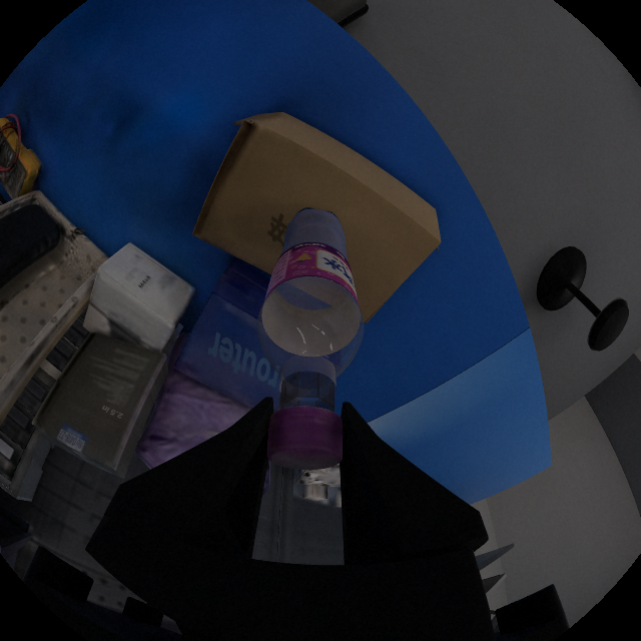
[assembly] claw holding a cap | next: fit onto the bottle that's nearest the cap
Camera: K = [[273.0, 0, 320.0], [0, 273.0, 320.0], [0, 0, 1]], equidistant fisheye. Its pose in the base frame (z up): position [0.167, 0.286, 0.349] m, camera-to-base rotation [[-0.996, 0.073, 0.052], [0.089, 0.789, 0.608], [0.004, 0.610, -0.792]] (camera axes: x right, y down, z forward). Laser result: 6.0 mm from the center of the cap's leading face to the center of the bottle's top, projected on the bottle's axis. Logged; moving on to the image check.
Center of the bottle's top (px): (307,411)
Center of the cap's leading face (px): (306,422)
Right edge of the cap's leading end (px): (342,423)
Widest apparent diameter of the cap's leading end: 73 px
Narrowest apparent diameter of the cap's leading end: 31 px
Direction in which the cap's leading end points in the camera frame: [0.01, -0.68, 0.73]
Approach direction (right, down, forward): [0.00, -0.61, 0.79]
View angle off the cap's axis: 65°
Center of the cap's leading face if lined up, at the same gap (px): (306,423)
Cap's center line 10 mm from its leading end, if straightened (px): (305,443)
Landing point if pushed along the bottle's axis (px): (306,410)
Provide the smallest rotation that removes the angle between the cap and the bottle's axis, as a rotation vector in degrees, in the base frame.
[6, -1, 0]
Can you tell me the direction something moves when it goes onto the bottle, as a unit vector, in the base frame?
[0.00, 0.00, -1.00]
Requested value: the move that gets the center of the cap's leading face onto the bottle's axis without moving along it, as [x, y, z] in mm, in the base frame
[-0.3, 0.3, 0.0]
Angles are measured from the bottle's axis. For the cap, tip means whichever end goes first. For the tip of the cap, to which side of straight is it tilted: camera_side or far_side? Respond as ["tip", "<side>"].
["tip", "camera_side"]
